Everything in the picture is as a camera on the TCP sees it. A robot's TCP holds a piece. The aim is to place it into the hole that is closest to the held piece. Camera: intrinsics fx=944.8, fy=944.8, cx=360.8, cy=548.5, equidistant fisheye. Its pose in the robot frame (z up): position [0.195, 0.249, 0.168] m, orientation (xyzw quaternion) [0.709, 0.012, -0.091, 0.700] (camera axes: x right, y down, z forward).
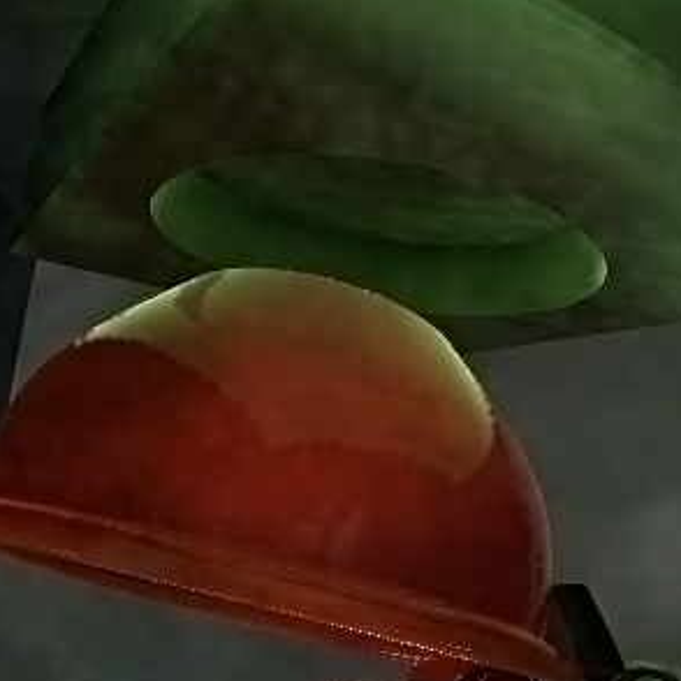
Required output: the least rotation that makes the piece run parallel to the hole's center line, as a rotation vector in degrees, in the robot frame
[8, 4, 0]

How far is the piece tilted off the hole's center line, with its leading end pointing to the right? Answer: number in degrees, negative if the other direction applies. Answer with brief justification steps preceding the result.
Leading end at [318, 328]
50 mm back along its center line: [247, 603]
If it were straight, that would be at [275, 608]
The difference has a component of 26.9 px to the left
At about 5.82 px/mm, that's 26.9 / 5.82 = 4.6 mm
Its tail end leans asin(4.6 / 50) = 5° that way, so its leading end points to the right
Answer: 5

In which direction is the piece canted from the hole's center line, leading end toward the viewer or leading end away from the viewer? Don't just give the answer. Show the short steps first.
If it were straight, the piece would be seen about 77° from end-on
It's seen about 70° from end-on
Its tail end leans 77 - 70 = 7° toward the viewer, so its leading end points away from the viewer
Answer: Away

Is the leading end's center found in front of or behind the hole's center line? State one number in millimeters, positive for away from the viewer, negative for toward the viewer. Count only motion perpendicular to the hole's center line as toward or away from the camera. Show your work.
Leading end at [318, 328], hole at [376, 250]
Gap along the axis ≈ 14.8 mm
Pushed straight in, it lands at [331, 250]
Its miss has a component of 7.9 px away from the viewer
Scale that way ≈ 1.72 px/mm
Offset = 7.9 / 1.72 = 4.6 mm
Answer: 4.6

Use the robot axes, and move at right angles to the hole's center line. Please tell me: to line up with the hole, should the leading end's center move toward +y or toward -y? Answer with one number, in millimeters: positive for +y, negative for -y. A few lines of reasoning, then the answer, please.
Move to the right ≈ 8.0 mm, along [0.99, -0.17, 0.00]
Move away from the viewer ≈ -4.6 mm, along [-0.17, -0.99, 0.00]
y: 8.0 × -0.17 + -4.6 × -0.99 = 3.2 mm
Answer: 3.2

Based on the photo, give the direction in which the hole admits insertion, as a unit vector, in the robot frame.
[0.00, 0.00, -1.00]

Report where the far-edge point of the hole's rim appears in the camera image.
[363, 306]

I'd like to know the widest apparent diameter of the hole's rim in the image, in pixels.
460 px

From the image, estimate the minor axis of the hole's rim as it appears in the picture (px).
148 px

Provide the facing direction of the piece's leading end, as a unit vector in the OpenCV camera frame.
[0.23, -0.96, 0.13]
